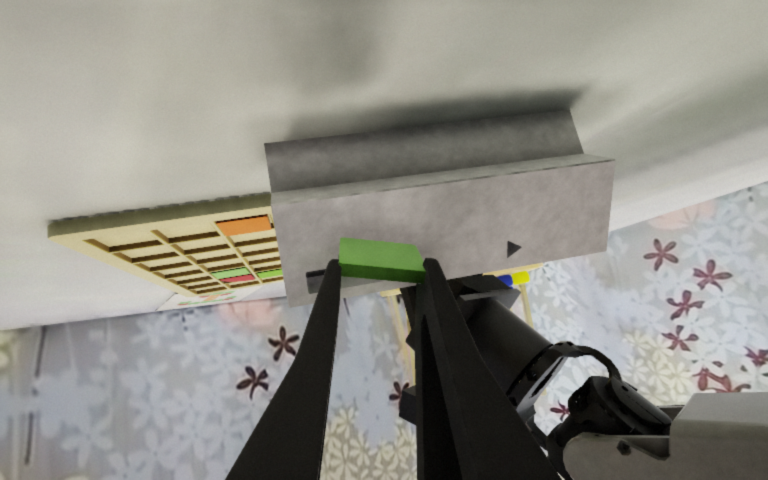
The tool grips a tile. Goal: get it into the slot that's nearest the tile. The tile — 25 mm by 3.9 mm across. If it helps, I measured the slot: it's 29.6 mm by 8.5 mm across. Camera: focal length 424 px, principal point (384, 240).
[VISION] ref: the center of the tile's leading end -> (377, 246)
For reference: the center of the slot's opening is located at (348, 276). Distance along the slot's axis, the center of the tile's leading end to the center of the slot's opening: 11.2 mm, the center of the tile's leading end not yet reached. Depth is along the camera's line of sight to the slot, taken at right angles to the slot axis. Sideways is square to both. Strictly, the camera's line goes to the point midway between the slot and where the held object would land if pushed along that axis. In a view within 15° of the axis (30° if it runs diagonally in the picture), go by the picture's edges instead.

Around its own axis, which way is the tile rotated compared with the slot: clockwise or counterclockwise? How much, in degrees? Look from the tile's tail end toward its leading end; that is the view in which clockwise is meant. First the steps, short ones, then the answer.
Across its leading end, its midline runs from (339, 242) to (414, 250)
Matched to the slot, that would run from (339, 250) to (415, 242)
So it's rolled about 12° clockwise
Answer: 12° clockwise
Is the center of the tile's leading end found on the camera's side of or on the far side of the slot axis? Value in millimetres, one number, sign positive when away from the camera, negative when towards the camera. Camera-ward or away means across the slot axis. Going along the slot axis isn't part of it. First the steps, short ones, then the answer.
Leading end at (377, 246), slot at (348, 276)
Gap along the axis ≈ 11.2 mm
Pushed straight in, it lands at (370, 236)
Its miss has a component of 25.4 px towards the camera
Scale that way ≈ 2.59 px/mm
Offset = 25.4 / 2.59 = 9.8 mm
Answer: -9.8
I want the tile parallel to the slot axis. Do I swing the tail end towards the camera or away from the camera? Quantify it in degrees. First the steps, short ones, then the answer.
Leading end at (377, 246)
20 mm back along its center line: (382, 267)
If it were straight, that would be at (392, 268)
The difference has a component of 5.4 px towards the camera
At about 3.18 px/mm, that's 5.4 / 3.18 = 1.7 mm
Its tail end leans asin(1.7 / 20) = 5° that way, so its leading end points away from the camera
Answer: 5° away
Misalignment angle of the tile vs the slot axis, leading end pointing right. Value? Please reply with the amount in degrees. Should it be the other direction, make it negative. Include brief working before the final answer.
Leading end at (377, 246)
20 mm back along its center line: (382, 267)
If it were straight, that would be at (392, 268)
The difference has a component of 9.1 px left
At about 3.51 px/mm, that's 9.1 / 3.51 = 2.6 mm
Its tail end leans asin(2.6 / 20) = 7° that way, so its leading end points right
Answer: 7
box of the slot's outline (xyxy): [305, 258, 388, 294]
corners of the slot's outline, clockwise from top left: (305, 272), (387, 258), (388, 280), (308, 294)
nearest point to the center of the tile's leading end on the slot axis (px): (353, 289)
